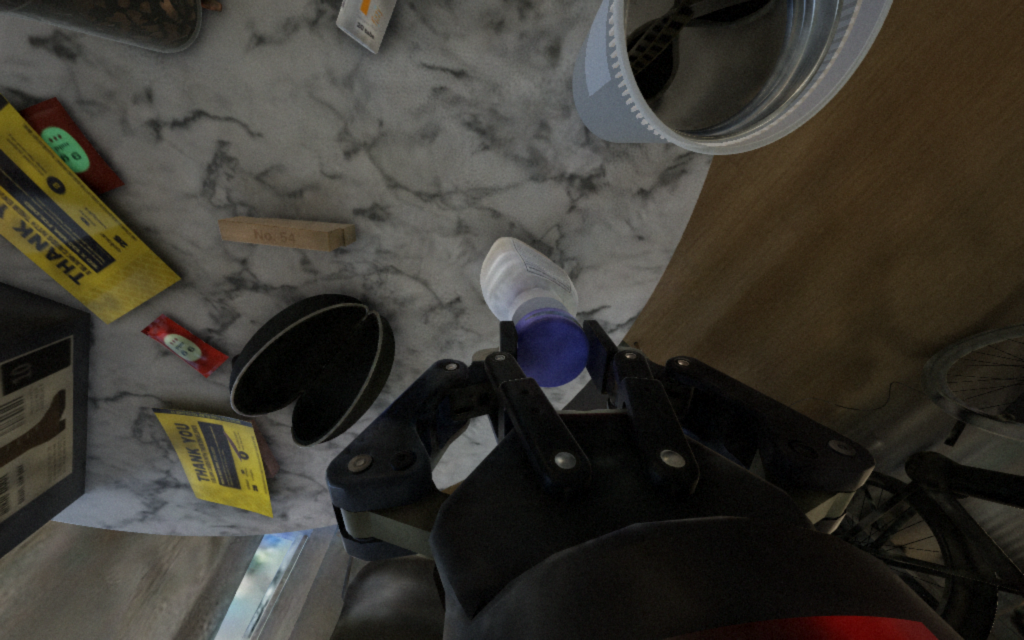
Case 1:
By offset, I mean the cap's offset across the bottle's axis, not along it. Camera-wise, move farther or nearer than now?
Nearer
